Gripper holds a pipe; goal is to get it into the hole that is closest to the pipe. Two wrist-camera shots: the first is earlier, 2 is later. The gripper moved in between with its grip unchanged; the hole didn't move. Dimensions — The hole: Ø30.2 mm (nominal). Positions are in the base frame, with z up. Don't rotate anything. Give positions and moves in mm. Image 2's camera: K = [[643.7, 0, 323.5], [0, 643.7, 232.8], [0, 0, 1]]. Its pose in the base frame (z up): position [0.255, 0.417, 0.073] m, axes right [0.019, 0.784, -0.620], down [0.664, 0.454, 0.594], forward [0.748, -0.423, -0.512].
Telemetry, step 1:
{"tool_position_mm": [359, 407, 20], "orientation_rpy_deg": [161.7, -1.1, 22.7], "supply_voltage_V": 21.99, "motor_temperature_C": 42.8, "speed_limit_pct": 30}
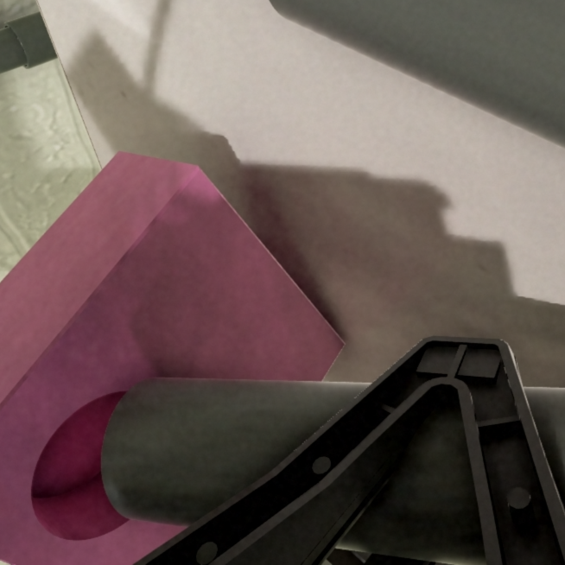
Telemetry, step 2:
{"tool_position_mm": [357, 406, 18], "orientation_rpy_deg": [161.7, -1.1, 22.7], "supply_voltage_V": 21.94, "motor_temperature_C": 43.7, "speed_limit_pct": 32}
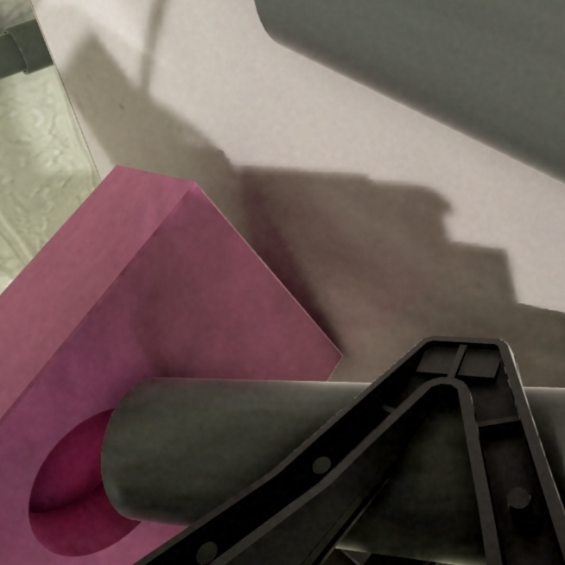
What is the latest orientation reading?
[161.7, -1.1, 22.7]
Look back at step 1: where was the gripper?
[359, 407, 20]
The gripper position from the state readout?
[357, 406, 18]
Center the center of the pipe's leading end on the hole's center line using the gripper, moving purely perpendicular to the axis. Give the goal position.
[361, 408, 27]
